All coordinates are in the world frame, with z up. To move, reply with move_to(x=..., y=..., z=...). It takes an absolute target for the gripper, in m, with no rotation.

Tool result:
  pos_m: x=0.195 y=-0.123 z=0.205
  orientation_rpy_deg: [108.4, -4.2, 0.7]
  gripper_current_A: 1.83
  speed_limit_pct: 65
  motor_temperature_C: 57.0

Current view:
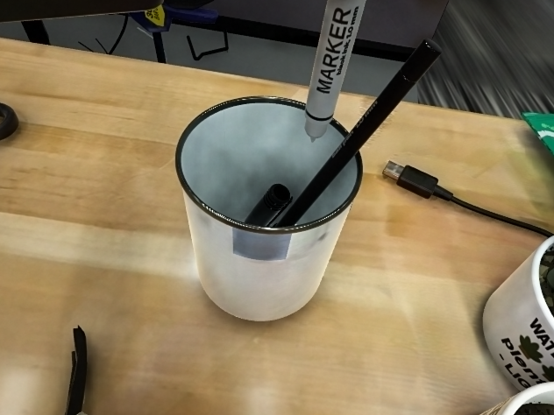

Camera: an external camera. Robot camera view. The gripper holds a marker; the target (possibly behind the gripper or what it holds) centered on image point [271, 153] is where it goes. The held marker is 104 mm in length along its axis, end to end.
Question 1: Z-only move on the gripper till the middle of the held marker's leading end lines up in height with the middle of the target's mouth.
move_to(x=0.195, y=-0.123, z=0.202)
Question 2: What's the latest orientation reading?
[108.4, -4.2, 0.7]
